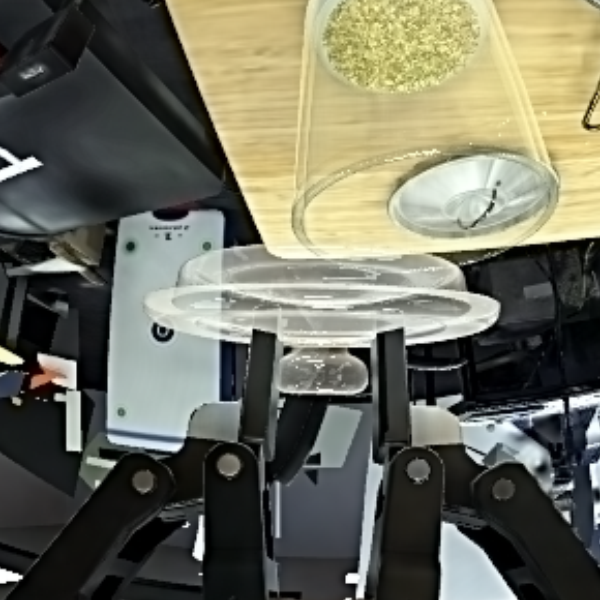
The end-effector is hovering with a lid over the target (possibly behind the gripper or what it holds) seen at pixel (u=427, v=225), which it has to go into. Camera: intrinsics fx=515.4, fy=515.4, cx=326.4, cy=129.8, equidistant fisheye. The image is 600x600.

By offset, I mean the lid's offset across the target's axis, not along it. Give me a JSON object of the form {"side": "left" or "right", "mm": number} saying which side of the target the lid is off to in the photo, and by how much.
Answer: {"side": "left", "mm": 32}
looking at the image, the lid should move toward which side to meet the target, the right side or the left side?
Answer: the right side
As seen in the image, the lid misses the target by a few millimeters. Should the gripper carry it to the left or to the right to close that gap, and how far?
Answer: To the right, 32 mm
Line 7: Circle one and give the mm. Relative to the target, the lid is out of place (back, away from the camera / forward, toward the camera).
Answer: Forward, toward the camera, 18 mm
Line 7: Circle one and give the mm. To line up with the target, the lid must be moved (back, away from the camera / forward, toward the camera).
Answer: Back, away from the camera, 18 mm
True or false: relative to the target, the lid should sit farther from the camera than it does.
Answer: True
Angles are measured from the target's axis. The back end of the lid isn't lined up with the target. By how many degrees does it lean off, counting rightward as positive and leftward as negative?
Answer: -2°
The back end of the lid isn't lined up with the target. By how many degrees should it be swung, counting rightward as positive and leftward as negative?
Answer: +2°
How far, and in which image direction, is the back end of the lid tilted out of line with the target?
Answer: 2° to the left
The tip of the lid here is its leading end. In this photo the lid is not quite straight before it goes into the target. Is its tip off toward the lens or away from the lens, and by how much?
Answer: Toward the lens, 8°
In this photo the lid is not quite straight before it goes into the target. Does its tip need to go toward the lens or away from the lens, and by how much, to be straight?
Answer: Away from the lens, 8°
